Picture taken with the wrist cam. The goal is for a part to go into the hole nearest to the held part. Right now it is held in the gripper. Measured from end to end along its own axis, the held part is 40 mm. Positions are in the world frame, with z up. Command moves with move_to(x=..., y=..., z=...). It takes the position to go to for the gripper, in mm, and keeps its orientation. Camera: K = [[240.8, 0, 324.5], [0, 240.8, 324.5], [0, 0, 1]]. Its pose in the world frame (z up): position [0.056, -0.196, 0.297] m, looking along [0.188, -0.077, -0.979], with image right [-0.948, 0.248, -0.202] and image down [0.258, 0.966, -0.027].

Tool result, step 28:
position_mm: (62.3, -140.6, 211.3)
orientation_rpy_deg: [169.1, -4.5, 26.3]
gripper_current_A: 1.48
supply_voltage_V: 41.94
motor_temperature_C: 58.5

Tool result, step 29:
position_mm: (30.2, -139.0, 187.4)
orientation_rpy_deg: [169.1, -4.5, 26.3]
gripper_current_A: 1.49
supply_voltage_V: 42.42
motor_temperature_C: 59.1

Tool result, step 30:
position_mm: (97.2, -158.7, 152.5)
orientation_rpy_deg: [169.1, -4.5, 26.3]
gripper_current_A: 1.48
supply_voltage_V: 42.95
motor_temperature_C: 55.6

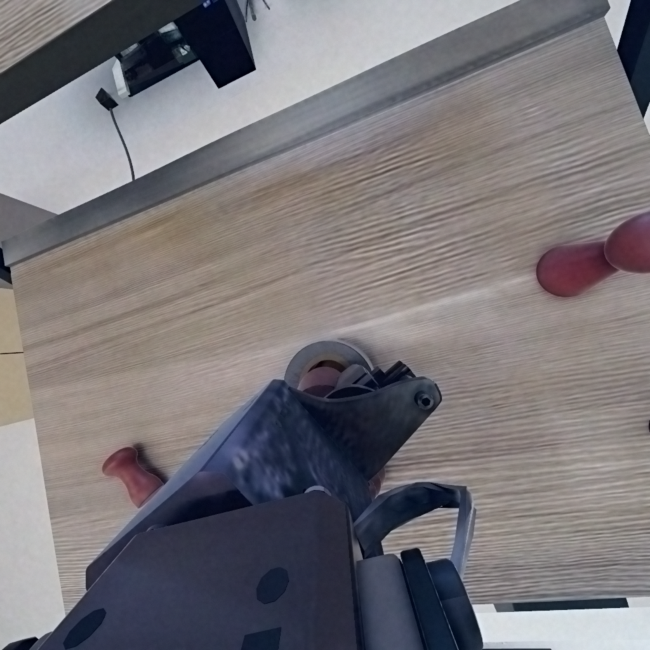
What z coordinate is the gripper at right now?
152.5 mm
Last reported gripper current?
1.48 A
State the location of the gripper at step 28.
(62.3, -140.6, 211.3)
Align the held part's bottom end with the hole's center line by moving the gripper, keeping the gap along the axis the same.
move_to(x=96.7, y=-160.8, z=152.5)
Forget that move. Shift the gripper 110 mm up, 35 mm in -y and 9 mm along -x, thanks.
move_to(x=88.2, y=-193.7, z=262.5)
